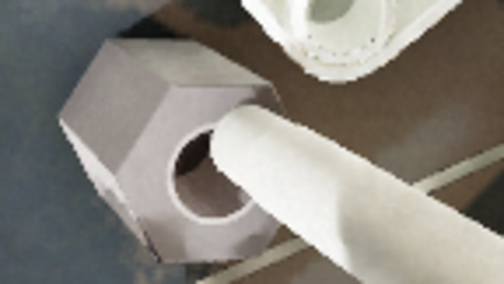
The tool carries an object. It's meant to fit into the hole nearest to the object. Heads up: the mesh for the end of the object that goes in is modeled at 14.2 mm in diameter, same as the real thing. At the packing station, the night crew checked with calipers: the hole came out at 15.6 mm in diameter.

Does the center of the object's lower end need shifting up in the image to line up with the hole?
No

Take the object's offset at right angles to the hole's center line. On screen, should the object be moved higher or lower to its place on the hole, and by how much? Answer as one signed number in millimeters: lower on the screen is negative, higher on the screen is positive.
-5.4 mm

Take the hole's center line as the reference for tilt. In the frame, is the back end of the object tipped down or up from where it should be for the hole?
down

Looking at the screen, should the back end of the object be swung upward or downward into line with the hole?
upward

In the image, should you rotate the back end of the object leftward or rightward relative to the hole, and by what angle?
Leftward, 4°

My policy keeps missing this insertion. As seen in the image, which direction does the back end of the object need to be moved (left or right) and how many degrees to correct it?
Left, 4 degrees
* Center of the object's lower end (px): (244, 141)
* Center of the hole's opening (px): (217, 173)
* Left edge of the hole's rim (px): (172, 178)
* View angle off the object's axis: 27°
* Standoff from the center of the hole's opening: 0.8 mm
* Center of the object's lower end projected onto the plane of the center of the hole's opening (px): (243, 140)
